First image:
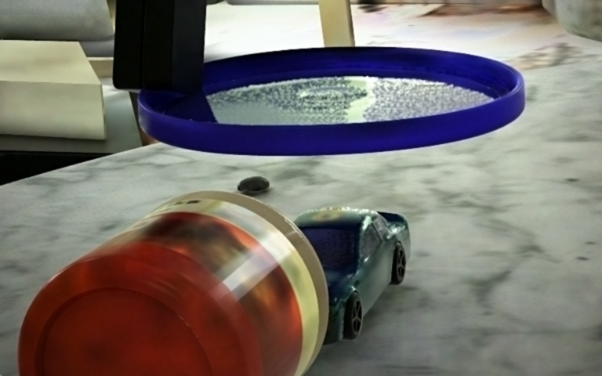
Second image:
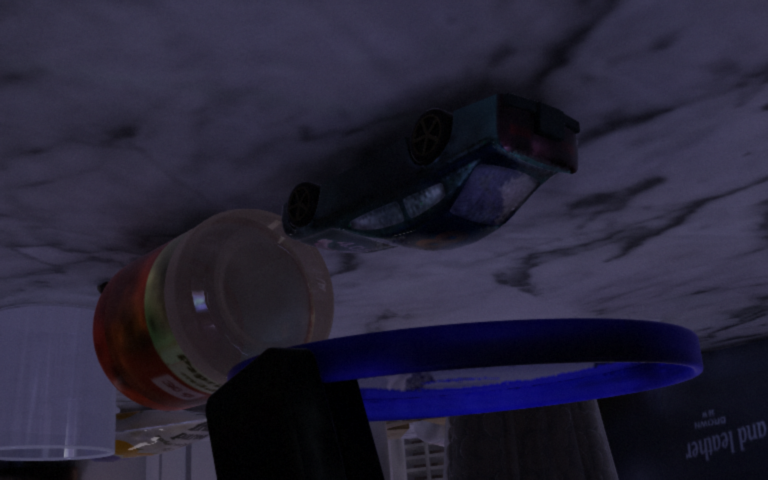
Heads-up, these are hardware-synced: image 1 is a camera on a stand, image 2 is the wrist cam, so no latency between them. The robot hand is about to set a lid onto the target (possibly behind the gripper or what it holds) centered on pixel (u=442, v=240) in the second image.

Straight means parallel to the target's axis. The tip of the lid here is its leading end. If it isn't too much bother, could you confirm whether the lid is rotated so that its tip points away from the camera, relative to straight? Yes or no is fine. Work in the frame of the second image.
No
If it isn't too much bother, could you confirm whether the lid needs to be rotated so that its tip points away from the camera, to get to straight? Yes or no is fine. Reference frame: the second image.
Yes
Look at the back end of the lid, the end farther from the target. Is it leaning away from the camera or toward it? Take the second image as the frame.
Away
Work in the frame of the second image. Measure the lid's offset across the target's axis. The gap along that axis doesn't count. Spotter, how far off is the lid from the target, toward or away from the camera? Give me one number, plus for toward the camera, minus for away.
-1.5 mm
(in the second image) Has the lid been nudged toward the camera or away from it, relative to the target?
Away from it
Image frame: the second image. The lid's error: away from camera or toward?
Away from the camera.
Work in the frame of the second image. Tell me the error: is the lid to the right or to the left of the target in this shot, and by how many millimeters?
To the right, 0.8 millimeters
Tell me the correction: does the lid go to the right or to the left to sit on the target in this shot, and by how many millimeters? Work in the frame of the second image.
To the left, 0.8 millimeters
